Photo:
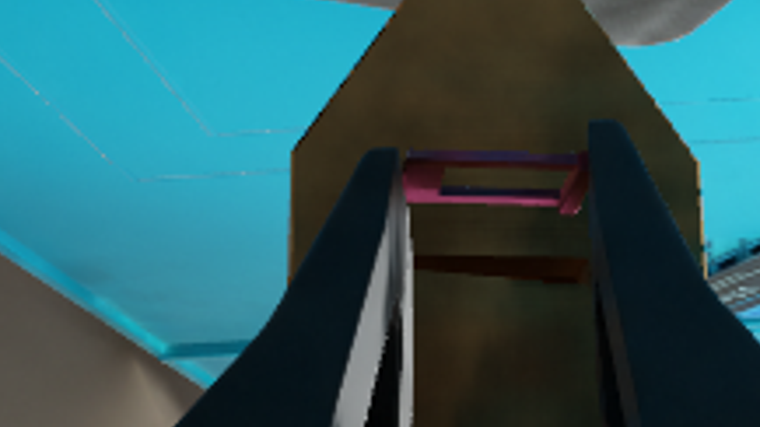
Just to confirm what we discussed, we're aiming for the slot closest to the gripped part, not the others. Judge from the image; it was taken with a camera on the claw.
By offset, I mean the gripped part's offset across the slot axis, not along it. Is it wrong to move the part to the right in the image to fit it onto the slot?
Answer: No

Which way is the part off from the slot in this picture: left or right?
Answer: left

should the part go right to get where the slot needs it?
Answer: yes

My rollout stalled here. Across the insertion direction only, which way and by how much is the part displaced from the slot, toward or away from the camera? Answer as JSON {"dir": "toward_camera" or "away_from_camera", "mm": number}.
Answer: {"dir": "away_from_camera", "mm": 2.6}
